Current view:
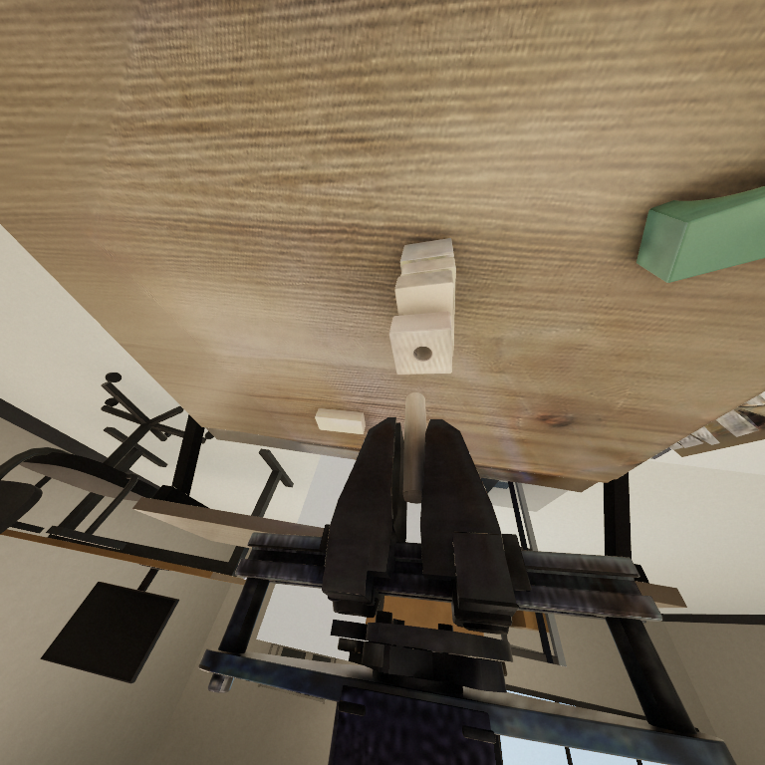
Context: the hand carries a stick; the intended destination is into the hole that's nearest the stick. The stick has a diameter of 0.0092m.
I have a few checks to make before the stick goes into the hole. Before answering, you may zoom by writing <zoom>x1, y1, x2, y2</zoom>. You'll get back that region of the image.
<zoom>330, 330, 490, 490</zoom>
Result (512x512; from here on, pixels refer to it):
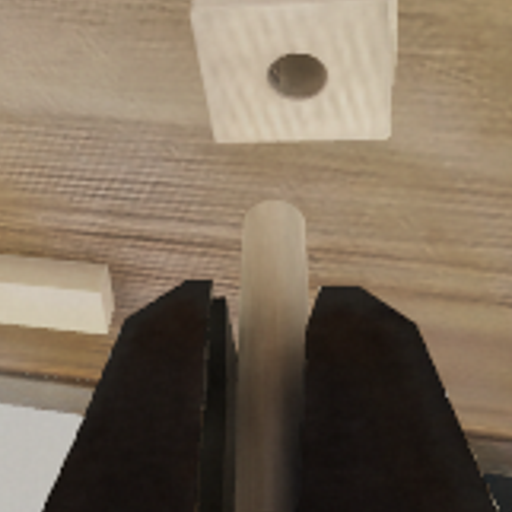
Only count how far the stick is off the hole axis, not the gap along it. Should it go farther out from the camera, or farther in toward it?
Farther in toward the camera, 9 mm.
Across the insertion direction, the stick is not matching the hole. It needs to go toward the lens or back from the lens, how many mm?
Toward the lens, 9 mm.
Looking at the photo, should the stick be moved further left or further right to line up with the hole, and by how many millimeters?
Further right, 2 mm
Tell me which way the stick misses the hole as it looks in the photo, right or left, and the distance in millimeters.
Left, 2 millimeters
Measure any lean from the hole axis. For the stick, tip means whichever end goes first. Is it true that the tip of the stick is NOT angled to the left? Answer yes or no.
no
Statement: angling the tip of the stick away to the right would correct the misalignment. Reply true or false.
true
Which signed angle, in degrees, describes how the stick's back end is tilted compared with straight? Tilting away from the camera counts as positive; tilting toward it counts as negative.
-7°
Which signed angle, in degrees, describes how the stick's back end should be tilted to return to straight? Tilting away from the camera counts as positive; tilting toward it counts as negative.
+7°
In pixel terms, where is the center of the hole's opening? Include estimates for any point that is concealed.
(297, 78)
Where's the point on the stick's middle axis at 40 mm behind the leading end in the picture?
(273, 466)
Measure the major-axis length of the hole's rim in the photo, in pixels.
60 px
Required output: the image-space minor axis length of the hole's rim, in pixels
46 px
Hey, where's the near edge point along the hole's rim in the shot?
(298, 54)
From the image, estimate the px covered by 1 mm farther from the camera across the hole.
4.8
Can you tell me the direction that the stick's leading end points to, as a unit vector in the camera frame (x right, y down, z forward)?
[0.11, -0.63, 0.77]
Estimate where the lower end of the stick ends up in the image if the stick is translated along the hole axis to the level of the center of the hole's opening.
(281, 117)
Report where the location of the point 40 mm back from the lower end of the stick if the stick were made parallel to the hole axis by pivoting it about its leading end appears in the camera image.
(255, 485)
